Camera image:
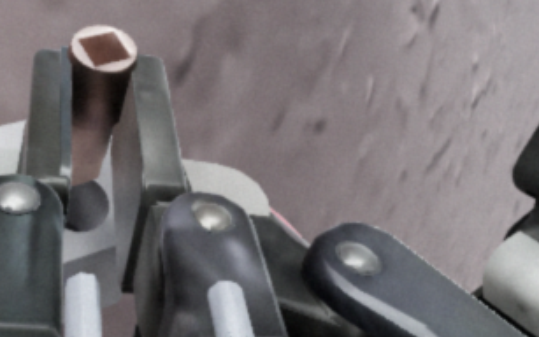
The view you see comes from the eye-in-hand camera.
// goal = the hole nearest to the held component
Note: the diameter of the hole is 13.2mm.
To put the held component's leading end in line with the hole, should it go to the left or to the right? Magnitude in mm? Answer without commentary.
Right, 2.2 mm

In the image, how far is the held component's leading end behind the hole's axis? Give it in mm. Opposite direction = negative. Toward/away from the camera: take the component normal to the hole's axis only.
2.2

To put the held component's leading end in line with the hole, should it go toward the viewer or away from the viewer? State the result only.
Toward

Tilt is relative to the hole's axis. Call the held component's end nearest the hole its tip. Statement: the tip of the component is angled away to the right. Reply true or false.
true

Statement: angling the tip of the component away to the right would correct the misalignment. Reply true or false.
false

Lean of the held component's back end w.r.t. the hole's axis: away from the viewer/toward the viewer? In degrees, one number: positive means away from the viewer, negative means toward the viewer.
3

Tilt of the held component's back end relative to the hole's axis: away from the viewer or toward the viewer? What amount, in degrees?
Away, 3°

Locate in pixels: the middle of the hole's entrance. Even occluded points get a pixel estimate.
(77, 202)

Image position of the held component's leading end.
(78, 171)

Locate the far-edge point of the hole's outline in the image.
(88, 177)

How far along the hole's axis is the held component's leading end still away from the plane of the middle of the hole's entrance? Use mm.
7.2 mm

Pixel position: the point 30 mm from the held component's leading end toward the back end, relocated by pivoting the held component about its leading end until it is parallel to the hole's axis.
(115, 78)
